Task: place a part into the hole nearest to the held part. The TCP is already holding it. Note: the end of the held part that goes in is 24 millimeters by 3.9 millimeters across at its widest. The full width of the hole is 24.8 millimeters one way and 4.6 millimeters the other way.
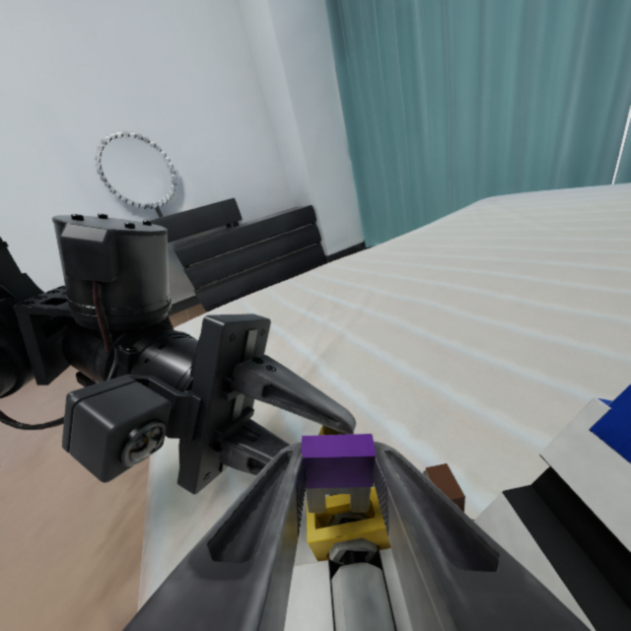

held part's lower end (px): (337, 510)
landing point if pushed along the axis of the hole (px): (339, 514)
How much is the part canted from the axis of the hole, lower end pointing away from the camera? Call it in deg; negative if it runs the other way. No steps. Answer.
5
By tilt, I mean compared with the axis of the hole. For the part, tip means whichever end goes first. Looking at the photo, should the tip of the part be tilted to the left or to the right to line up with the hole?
To the right.
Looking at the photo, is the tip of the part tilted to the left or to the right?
To the left.
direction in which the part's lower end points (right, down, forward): [0.04, 0.88, 0.47]
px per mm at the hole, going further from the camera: 2.8
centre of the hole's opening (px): (343, 514)
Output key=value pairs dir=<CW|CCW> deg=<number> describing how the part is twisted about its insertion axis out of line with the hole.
dir=CW deg=3
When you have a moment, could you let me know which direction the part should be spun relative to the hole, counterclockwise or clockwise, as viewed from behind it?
Counterclockwise
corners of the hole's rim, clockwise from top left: (314, 510), (371, 499), (375, 517), (315, 529)
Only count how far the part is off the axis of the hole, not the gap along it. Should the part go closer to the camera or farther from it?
Closer
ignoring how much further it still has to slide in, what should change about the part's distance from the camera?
make it closer
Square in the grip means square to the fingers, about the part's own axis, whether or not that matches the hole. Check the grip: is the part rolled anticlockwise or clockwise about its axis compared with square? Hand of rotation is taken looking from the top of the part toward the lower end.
anticlockwise
